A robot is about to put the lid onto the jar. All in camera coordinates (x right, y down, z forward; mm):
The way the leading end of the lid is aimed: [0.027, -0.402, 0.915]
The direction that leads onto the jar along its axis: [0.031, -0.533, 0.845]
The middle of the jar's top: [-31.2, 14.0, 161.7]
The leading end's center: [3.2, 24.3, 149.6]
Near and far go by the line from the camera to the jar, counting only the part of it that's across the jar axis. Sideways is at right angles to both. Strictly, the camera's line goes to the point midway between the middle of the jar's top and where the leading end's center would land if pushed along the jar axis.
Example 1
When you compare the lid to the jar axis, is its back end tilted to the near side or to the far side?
near side
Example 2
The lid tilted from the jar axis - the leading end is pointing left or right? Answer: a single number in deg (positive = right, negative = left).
1
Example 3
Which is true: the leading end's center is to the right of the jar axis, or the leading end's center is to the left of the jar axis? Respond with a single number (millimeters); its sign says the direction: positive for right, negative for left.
34.8
